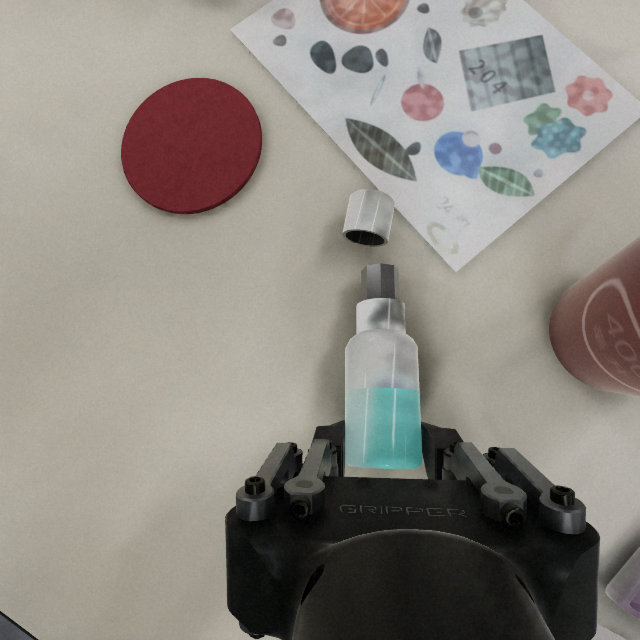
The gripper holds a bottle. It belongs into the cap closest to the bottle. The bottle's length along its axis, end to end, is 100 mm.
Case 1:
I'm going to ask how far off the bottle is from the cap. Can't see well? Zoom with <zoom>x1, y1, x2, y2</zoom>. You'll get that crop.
<zoom>250, 190, 460, 400</zoom>
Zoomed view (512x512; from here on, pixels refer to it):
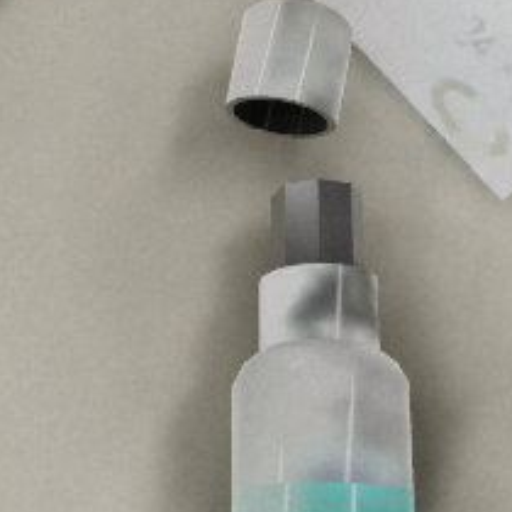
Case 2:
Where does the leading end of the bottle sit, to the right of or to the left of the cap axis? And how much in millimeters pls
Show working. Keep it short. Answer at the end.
Leading end at [316, 196], cap at [280, 117]
Gap along the axis ≈ 15.5 mm
Pushed straight in, it lands at [328, 130]
Its miss has a component of 49.9 px to the right
Scale that way ≈ 4.53 px/mm
Offset = 49.9 / 4.53 = 11.0 mm
=> Right, 11.0 mm
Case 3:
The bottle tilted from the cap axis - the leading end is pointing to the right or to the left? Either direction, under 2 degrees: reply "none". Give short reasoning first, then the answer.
Leading end at [316, 196]
50 mm back along its center line: [320, 420]
If it were straight, that would be at [274, 419]
The difference has a component of 43.8 px to the right
At about 4.79 px/mm, that's 43.8 / 4.79 = 9.1 mm
Its rear end leans asin(9.1 / 50) = 10° that way, so its leading end points to the left
=> Left
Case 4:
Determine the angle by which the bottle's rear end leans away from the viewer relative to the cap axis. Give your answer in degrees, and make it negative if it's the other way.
-7
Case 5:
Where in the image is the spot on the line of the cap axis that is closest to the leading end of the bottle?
[267, 184]
